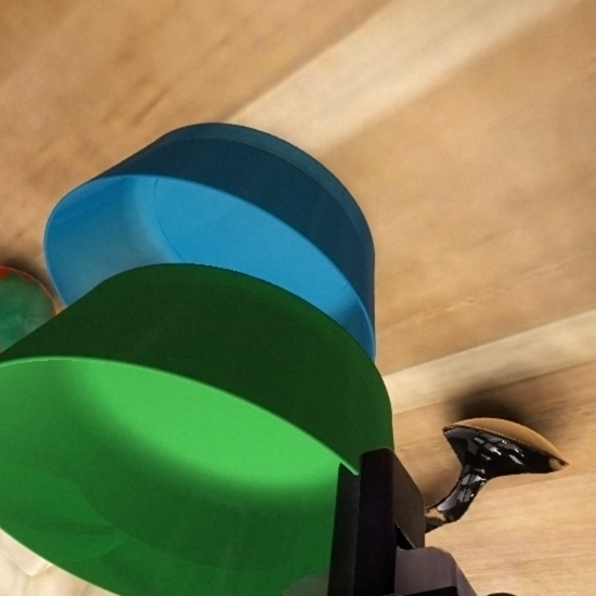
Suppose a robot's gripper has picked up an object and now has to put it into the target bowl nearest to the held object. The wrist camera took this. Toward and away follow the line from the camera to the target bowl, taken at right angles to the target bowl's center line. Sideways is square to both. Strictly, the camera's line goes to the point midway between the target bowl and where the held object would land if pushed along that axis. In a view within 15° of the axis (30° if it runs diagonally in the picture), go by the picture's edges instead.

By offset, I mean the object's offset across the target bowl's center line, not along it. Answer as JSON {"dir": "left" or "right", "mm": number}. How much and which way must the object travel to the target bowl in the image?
{"dir": "left", "mm": 16.6}
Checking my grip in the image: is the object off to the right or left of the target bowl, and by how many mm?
Right, 16.6 mm
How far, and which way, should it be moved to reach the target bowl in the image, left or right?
16.6 mm left
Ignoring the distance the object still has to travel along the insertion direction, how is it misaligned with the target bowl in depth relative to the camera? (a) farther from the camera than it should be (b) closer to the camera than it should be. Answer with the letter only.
b
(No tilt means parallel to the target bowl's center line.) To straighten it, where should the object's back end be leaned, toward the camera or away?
It should be leaned away from the camera.
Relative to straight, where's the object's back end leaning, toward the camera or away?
It's leaning toward the camera.
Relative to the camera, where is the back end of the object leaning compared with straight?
Toward the camera
